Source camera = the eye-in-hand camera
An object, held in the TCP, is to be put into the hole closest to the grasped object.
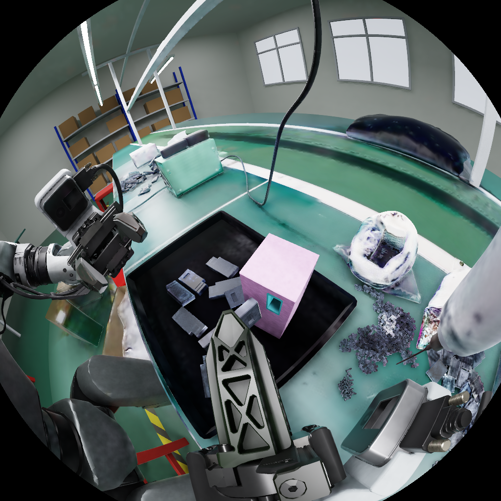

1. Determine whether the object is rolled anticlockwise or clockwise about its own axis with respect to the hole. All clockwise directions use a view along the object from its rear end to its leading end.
Anticlockwise

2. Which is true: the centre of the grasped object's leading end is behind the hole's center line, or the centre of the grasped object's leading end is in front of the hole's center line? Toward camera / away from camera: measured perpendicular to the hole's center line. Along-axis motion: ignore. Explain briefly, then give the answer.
Leading end at (256, 307), hole at (273, 305)
Gap along the axis ≈ 4.1 mm
Pushed straight in, it lands at (260, 302)
Its miss has a component of 4.9 px away from the viewer
Scale that way ≈ 0.53 px/mm
Offset = 4.9 / 0.53 = 9.2 mm
=> Behind

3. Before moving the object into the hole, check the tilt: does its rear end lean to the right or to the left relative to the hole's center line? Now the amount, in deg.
14° left

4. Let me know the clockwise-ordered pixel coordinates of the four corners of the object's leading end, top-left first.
(250, 296), (258, 301), (262, 317), (255, 312)

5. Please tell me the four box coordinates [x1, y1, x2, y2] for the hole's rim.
[267, 294, 281, 313]

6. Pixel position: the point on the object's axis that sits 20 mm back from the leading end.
(233, 328)

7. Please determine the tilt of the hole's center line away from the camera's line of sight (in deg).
70

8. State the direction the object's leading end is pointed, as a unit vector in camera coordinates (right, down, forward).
[0.72, -0.54, 0.45]

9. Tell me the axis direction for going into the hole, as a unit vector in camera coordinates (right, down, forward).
[0.54, -0.68, 0.49]
